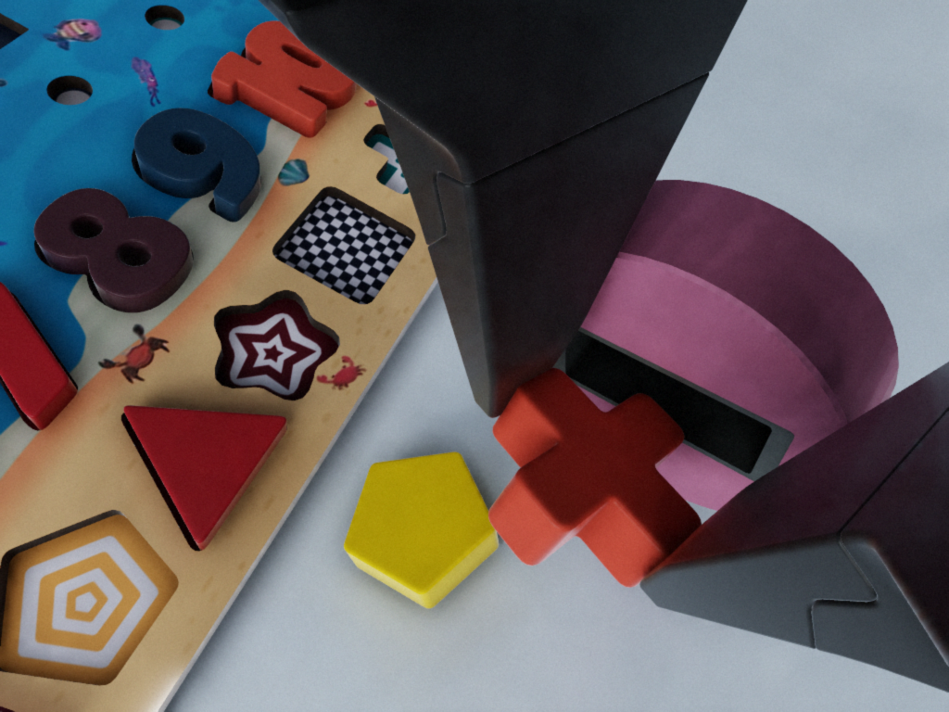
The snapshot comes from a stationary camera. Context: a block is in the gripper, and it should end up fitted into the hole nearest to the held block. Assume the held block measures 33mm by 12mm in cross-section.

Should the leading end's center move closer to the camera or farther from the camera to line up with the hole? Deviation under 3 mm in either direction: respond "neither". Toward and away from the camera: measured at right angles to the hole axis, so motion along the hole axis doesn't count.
Closer
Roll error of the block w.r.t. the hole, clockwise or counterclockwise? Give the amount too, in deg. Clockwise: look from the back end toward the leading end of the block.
15 deg clockwise
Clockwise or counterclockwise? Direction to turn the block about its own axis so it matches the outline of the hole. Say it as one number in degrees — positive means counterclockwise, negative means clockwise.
15
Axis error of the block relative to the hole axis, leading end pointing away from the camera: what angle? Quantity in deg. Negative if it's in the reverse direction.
21
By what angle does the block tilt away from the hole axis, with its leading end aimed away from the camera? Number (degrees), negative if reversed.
21
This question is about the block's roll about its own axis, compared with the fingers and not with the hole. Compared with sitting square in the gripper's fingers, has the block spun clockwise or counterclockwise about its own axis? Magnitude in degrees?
1 deg clockwise
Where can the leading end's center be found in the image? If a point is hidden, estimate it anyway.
(648, 431)
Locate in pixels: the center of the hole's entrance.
(656, 398)
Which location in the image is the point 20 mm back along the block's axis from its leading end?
(576, 483)
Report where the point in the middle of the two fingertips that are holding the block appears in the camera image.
(591, 481)
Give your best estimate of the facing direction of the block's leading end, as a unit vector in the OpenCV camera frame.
[0.71, -0.32, 0.63]
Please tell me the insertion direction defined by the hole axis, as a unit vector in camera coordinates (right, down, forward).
[0.61, -0.67, 0.42]
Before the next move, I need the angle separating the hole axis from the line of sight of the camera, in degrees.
58
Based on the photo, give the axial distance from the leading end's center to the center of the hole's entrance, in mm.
3.8
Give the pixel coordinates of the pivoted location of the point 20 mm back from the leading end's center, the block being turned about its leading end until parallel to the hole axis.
(584, 522)
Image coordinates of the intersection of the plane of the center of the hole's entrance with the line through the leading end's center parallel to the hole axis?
(659, 415)
